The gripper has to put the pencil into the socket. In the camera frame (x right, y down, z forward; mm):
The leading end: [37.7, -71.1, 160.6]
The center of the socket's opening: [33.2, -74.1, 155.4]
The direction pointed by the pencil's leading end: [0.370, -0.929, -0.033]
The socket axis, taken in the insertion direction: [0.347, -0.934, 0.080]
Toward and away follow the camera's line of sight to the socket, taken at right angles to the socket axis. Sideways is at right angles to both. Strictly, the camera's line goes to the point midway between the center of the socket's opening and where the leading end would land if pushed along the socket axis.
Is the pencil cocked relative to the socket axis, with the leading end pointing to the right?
Yes
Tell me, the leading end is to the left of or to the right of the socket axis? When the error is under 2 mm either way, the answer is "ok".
Right
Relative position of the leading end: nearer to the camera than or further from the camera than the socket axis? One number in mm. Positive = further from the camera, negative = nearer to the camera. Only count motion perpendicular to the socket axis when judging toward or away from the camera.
+6
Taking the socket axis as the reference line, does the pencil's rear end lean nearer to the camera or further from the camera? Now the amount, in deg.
Further, 6 deg
